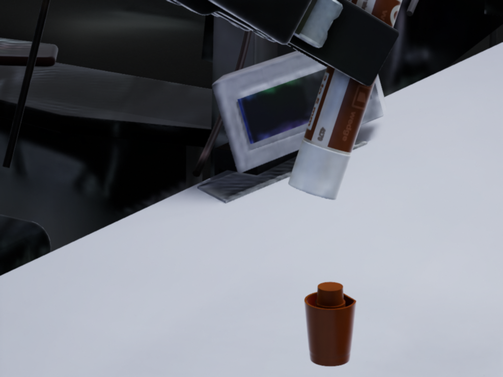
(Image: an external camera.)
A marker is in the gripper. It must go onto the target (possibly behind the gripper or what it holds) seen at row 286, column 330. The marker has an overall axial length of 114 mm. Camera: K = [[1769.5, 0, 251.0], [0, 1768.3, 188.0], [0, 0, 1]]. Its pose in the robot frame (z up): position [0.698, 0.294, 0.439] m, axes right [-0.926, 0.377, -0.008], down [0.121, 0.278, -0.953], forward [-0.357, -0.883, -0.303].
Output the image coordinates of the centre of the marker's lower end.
(312, 191)
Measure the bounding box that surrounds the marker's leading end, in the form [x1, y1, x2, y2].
[287, 183, 336, 200]
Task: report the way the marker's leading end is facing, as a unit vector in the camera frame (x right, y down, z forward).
[-0.31, 0.94, 0.12]
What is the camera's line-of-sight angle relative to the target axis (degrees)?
69°
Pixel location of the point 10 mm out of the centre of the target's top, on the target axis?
(330, 260)
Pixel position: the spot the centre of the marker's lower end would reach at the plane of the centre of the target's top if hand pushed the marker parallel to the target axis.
(311, 292)
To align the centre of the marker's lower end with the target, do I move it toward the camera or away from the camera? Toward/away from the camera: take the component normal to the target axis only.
away
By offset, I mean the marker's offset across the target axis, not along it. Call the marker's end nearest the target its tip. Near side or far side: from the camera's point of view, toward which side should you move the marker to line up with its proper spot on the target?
Far side
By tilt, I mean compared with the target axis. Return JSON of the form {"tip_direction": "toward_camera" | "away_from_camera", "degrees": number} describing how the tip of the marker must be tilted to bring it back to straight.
{"tip_direction": "away_from_camera", "degrees": 11}
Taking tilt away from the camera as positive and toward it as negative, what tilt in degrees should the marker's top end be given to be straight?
-11°
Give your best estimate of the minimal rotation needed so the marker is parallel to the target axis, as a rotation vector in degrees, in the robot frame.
[-2, 21, 0]
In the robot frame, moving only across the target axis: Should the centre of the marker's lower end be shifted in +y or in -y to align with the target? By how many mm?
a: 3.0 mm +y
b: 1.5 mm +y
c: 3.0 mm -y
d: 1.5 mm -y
c
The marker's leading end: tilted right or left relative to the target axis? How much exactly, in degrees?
left, 18°
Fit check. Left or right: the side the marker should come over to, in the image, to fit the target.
Right
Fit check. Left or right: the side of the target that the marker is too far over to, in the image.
Left
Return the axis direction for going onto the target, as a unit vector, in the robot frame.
[0.00, 0.00, -1.00]
